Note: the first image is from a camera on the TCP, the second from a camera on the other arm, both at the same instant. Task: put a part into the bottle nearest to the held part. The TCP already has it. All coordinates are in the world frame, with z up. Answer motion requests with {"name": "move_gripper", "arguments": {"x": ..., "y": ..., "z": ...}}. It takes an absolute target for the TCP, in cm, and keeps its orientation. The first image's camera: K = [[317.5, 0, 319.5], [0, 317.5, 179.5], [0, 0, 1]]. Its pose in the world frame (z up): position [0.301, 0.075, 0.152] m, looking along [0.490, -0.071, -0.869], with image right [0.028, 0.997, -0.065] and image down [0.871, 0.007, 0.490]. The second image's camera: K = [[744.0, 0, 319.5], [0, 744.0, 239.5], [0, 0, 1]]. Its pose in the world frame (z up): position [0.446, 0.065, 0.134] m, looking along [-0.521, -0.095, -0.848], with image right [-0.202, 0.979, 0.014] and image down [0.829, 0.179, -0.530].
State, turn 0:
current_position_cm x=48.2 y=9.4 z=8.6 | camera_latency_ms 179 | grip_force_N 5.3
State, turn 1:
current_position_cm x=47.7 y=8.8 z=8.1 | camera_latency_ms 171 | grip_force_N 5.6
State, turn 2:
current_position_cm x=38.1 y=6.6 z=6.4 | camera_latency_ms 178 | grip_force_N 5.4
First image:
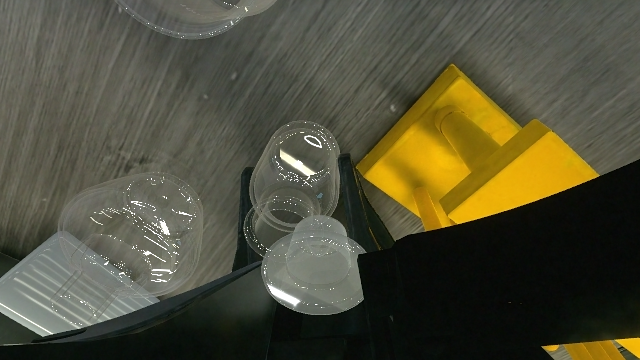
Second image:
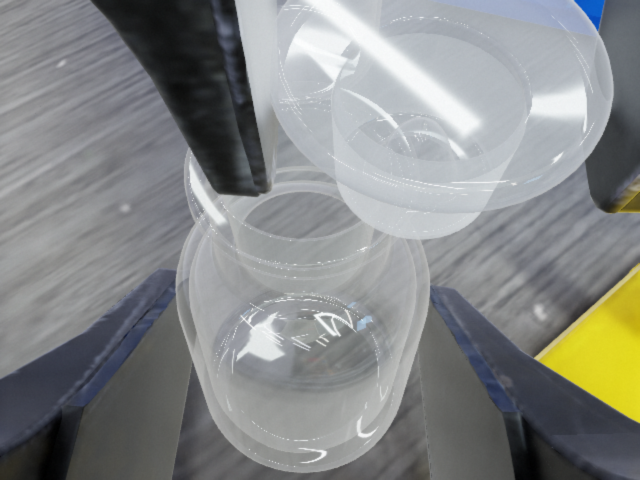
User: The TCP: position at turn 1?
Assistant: x=47.7 y=8.8 z=8.1
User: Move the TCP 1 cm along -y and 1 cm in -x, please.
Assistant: {"name": "move_gripper", "arguments": {"x": 37.1, "y": 5.6, "z": 6.4}}
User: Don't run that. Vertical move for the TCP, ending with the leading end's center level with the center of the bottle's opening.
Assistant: {"name": "move_gripper", "arguments": {"x": 38.1, "y": 6.6, "z": 6.2}}
